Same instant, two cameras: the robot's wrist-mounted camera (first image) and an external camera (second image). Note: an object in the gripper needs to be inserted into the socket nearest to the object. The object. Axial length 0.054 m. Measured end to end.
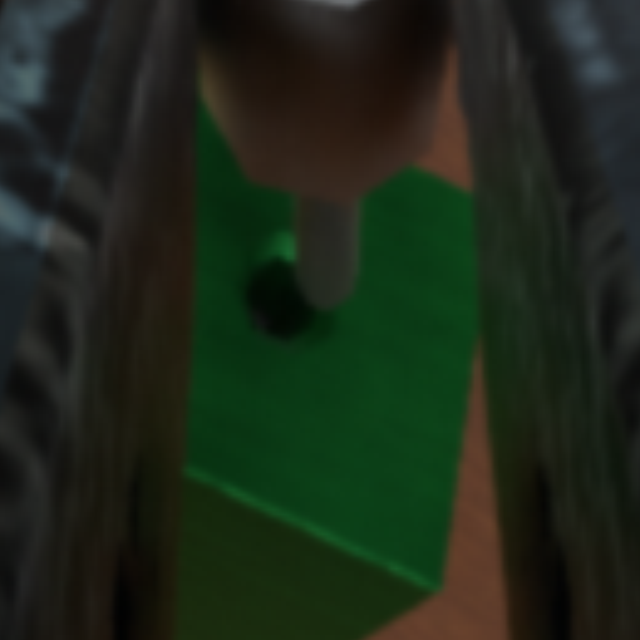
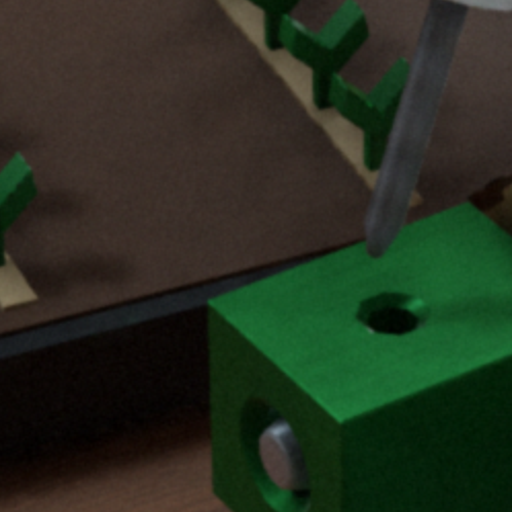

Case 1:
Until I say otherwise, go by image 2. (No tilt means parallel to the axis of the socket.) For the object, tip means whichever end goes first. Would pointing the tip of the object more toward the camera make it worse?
Yes
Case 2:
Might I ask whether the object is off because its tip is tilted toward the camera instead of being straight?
Yes
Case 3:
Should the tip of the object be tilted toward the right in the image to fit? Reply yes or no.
yes
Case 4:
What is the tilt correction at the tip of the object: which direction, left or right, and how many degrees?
Right, 16°
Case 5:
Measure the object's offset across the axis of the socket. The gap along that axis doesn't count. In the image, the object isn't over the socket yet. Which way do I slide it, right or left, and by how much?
Right, 2.2 mm
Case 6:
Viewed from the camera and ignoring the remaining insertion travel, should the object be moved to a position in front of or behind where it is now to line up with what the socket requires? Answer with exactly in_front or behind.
in_front
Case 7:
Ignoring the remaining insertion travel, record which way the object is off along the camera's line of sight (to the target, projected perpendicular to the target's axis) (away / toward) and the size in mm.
Away, 1.8 mm
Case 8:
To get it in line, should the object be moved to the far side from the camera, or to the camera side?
To the camera side, 1.8 mm.
